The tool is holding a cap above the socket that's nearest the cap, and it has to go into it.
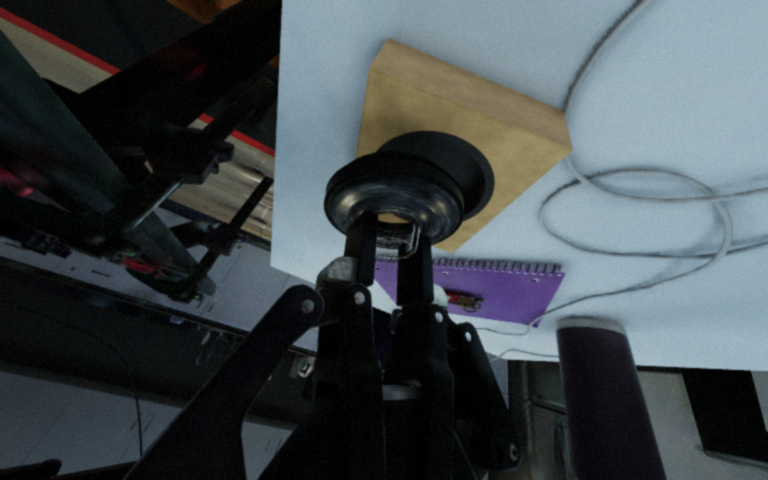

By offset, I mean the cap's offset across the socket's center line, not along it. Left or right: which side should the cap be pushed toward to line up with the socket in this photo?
right

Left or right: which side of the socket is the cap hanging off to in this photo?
left

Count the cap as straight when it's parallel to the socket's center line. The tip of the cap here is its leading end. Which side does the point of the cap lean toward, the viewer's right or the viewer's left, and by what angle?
The viewer's left, 10°

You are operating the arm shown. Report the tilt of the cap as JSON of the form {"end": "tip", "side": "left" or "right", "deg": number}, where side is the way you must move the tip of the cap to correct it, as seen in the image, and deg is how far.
{"end": "tip", "side": "right", "deg": 10}

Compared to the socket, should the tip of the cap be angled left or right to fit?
Right.

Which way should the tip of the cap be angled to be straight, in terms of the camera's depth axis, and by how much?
Away from the camera, 4°

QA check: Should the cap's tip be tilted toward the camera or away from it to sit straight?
The tip should be tilted 4° away from the camera.

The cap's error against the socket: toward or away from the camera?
Toward
